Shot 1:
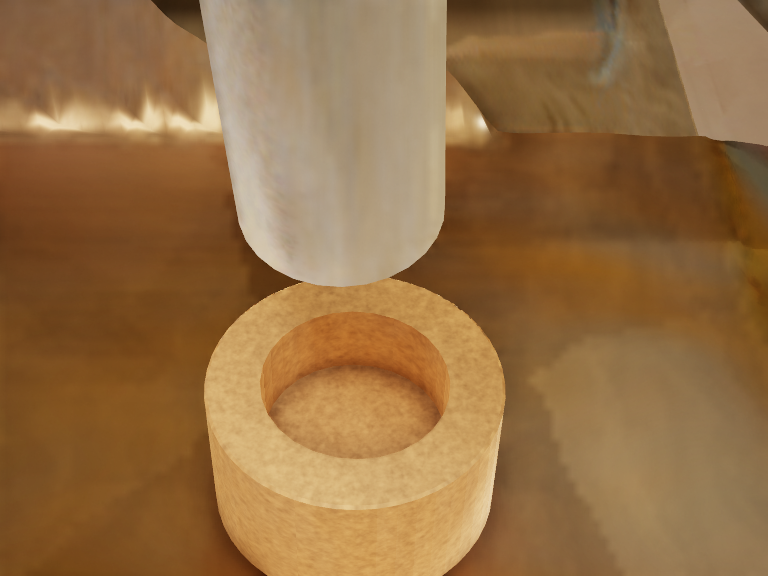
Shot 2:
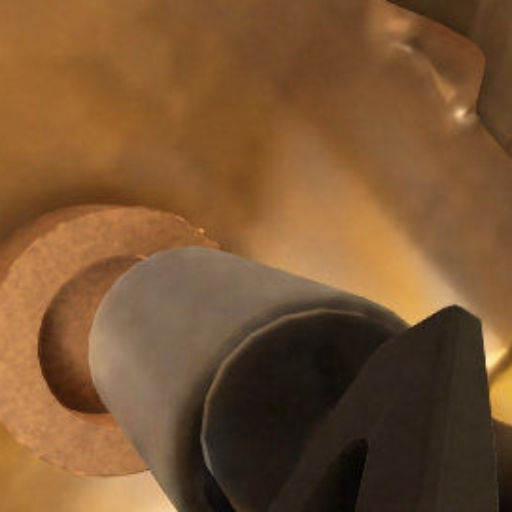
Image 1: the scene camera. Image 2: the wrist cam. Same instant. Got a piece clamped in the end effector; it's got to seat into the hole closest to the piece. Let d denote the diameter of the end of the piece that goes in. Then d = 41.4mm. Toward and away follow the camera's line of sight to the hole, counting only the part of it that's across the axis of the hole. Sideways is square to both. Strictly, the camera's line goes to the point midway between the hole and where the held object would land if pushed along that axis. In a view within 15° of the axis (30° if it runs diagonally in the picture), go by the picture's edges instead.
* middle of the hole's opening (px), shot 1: (355, 381)
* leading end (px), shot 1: (341, 207)
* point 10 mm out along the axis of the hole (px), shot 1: (355, 352)
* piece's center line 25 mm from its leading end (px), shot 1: (337, 117)
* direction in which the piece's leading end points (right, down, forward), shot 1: [0.00, 0.61, 0.79]
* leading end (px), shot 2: (186, 342)
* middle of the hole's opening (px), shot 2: (125, 340)
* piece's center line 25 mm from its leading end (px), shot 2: (213, 363)
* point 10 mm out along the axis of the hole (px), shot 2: (135, 344)
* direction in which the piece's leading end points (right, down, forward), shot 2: [-0.41, 0.02, 0.91]
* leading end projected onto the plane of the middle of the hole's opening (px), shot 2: (127, 320)
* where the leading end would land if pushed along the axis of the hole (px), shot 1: (342, 368)

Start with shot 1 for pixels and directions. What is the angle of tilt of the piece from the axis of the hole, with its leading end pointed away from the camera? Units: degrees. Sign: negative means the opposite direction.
6

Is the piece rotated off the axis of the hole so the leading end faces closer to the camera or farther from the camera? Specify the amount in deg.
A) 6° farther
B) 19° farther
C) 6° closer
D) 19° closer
A

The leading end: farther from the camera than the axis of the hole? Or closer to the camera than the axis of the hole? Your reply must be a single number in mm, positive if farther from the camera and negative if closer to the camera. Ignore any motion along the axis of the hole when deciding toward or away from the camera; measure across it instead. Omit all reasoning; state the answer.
3.8

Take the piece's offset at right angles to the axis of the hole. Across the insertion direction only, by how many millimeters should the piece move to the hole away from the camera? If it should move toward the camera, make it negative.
-3.8 mm

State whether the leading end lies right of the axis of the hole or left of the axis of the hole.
left

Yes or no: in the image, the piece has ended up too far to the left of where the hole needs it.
Yes

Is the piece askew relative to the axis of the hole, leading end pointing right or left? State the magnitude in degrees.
1° right

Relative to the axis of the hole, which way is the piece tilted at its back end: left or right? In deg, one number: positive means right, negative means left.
-1

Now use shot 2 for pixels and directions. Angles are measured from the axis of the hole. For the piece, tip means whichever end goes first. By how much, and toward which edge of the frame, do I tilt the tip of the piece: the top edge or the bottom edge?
5° toward the bottom edge

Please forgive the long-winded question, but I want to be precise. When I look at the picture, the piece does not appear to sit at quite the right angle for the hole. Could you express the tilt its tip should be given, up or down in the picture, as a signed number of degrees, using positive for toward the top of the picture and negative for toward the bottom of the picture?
-5°
